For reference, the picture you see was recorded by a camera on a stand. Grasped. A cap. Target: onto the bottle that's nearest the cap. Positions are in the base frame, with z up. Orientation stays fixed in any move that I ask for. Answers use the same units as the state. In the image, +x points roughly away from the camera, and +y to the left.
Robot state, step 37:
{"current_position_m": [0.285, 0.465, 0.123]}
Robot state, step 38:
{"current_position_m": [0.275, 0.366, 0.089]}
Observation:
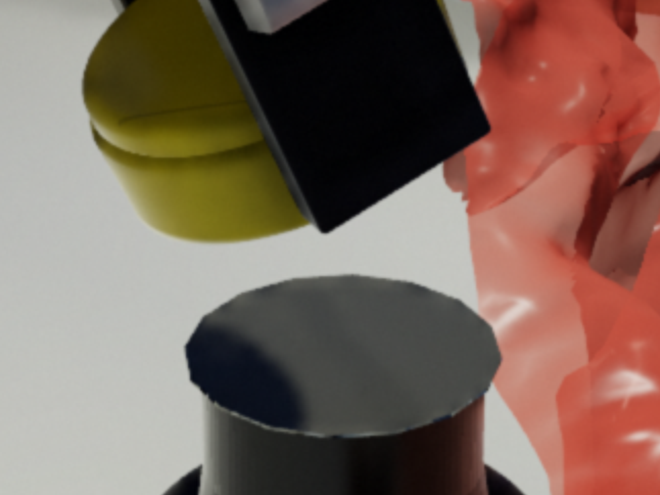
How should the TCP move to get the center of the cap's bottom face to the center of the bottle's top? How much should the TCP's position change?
[0.002, -0.005, -0.029]

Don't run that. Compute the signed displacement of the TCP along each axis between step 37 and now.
[-0.010, -0.099, -0.034]
